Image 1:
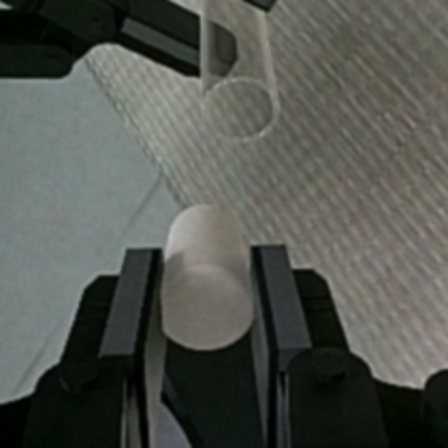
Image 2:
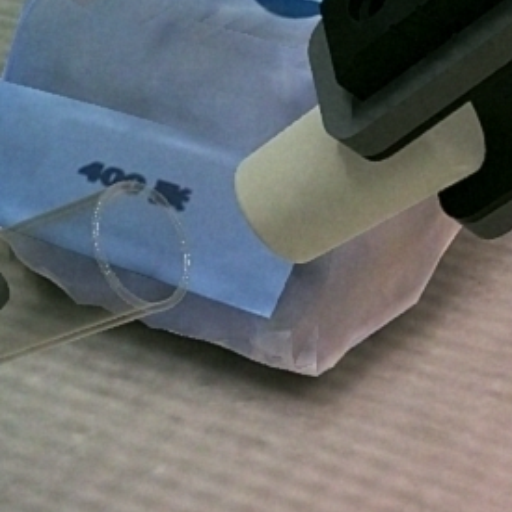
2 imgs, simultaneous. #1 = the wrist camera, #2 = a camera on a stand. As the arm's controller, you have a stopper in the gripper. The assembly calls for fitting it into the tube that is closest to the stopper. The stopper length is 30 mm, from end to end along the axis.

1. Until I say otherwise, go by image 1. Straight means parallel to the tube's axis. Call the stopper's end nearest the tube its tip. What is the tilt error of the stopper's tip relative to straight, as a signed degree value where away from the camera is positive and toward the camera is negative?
+14°
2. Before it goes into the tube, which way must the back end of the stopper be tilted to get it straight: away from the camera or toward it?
The back end must be tilted 14° away from the camera.
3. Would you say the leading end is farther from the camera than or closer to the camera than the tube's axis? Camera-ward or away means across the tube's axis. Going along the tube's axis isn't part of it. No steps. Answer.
farther
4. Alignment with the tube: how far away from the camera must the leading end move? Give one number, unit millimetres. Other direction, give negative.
-10.0
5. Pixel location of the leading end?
(205, 234)
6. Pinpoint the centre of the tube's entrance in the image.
(240, 112)
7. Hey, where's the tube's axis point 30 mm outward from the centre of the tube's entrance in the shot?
(246, 186)
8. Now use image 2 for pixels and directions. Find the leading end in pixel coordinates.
(271, 214)
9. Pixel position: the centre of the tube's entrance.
(145, 245)
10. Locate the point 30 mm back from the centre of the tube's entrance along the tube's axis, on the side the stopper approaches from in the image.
(298, 188)
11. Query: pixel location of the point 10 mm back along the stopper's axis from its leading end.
(327, 178)
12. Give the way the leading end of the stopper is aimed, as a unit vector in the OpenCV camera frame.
[-0.81, 0.46, 0.37]
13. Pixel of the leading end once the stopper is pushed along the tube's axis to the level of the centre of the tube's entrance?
(91, 279)
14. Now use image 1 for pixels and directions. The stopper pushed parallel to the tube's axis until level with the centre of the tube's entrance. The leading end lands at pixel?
(204, 144)
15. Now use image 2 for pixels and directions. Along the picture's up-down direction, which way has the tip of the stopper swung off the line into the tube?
Downward
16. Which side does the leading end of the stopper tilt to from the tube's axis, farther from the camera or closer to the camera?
closer
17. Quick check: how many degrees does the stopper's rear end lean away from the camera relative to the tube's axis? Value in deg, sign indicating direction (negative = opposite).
9
